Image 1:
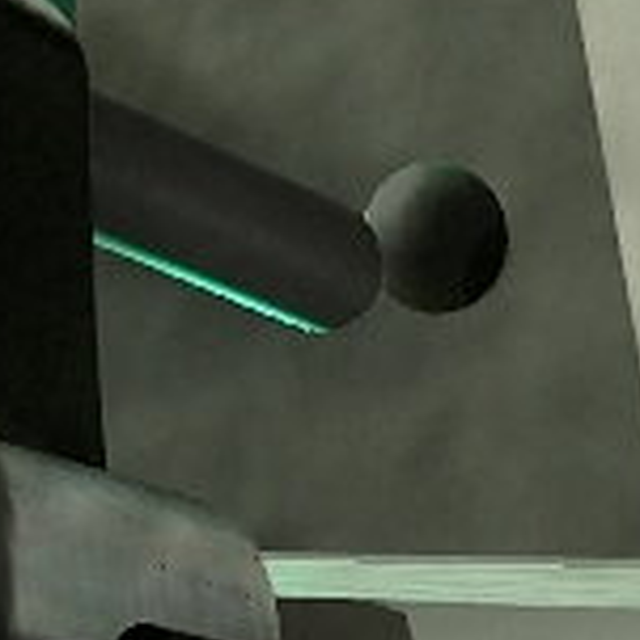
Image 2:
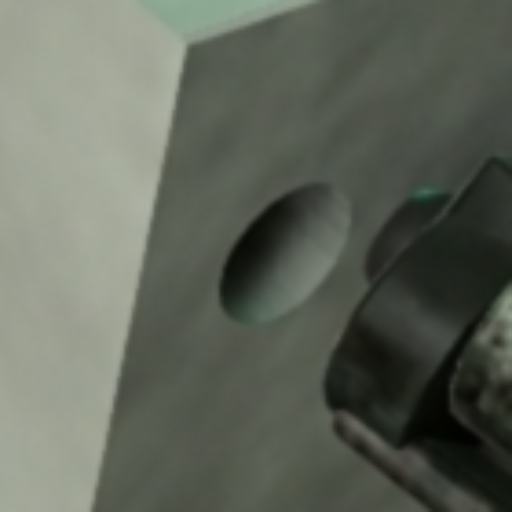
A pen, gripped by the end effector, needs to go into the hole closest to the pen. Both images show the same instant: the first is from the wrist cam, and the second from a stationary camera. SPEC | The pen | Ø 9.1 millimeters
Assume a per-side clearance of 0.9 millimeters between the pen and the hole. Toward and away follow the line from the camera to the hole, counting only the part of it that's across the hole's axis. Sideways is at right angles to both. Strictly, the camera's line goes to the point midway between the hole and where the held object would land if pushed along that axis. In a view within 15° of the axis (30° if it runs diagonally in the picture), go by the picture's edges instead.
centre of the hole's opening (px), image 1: (433, 236)
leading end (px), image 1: (345, 274)
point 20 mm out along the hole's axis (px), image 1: (296, 165)
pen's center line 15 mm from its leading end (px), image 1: (198, 210)
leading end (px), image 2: (398, 235)
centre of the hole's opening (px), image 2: (285, 253)
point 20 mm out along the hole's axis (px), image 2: (488, 431)
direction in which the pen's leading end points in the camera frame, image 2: [-0.76, -0.54, 0.37]
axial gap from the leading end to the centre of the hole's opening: 5.1 mm
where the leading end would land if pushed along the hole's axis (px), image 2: (348, 192)
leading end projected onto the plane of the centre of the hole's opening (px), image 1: (378, 289)
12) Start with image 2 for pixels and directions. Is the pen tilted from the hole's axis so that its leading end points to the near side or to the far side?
near side
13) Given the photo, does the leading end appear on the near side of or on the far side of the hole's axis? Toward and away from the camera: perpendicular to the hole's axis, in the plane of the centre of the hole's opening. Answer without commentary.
far side
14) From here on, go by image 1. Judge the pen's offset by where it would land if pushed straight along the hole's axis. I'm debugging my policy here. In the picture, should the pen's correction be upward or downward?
Upward
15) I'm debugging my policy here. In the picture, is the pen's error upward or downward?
Downward
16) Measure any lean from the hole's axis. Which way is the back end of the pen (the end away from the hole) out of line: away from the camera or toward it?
Away from the camera
